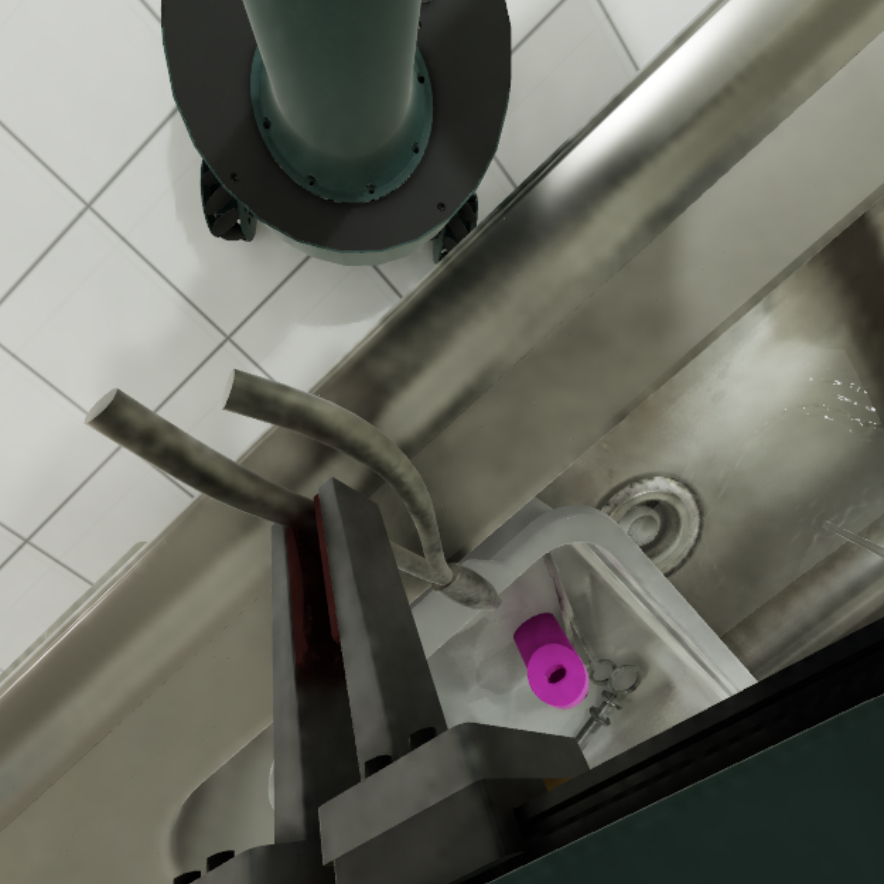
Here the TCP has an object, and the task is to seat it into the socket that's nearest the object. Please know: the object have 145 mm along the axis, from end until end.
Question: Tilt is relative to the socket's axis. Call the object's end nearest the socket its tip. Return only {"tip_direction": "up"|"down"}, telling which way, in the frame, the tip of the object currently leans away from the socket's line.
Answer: {"tip_direction": "down"}
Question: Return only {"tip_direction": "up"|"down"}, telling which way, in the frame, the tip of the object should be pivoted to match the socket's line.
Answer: {"tip_direction": "up"}
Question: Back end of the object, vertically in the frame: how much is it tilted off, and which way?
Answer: 2°, up
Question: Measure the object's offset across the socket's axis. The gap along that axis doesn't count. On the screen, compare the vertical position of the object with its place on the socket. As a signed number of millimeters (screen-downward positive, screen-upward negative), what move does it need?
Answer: +6.0 mm
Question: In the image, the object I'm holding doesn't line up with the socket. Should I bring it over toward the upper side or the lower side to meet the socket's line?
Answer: lower
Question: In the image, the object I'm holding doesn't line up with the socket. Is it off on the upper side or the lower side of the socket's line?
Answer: upper
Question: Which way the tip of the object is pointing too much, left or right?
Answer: It points too much to the right.
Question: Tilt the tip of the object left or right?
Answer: Left
